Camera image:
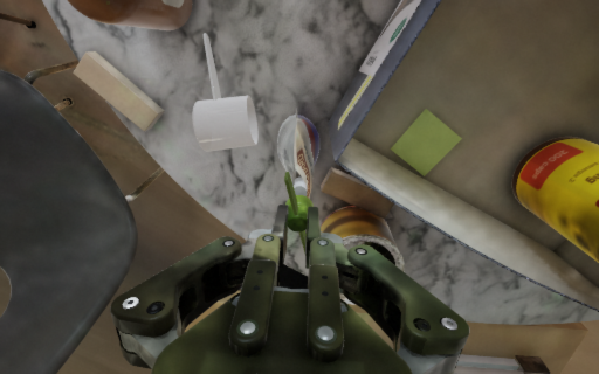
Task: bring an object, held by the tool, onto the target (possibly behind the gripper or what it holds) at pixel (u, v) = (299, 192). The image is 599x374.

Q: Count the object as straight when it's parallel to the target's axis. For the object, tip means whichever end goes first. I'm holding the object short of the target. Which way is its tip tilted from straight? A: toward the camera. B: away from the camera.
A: A
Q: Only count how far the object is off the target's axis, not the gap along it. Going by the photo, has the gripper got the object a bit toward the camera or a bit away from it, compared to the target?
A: A bit away from the camera, 4.5 mm.
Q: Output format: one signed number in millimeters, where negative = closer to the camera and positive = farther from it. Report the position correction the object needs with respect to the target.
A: -4.5
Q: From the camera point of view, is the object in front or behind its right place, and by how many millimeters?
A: Behind, 4.5 mm
